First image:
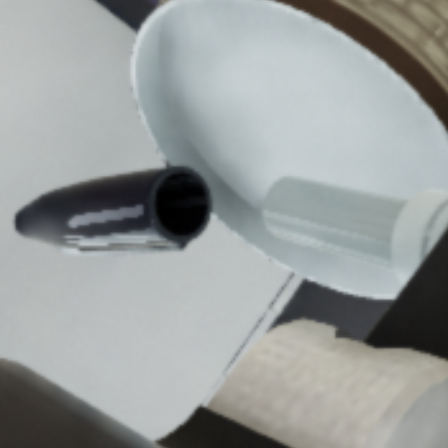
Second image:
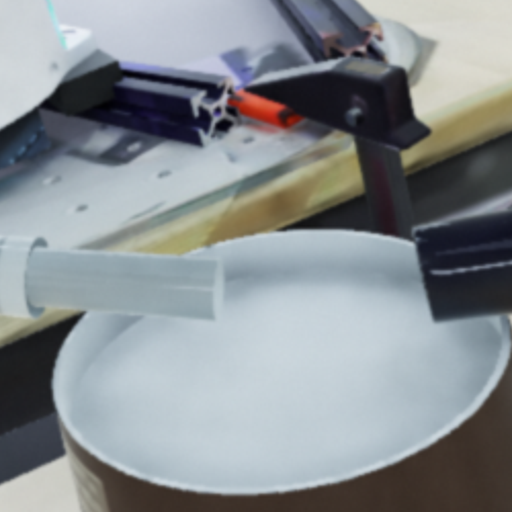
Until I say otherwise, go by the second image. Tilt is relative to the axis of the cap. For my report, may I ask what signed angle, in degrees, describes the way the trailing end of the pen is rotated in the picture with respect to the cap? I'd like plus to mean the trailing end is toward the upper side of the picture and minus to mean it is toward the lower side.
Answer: +13°
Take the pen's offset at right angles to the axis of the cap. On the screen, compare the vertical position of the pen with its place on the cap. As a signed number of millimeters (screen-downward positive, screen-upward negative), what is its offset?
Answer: -2.2 mm
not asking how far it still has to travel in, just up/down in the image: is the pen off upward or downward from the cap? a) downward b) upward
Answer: b
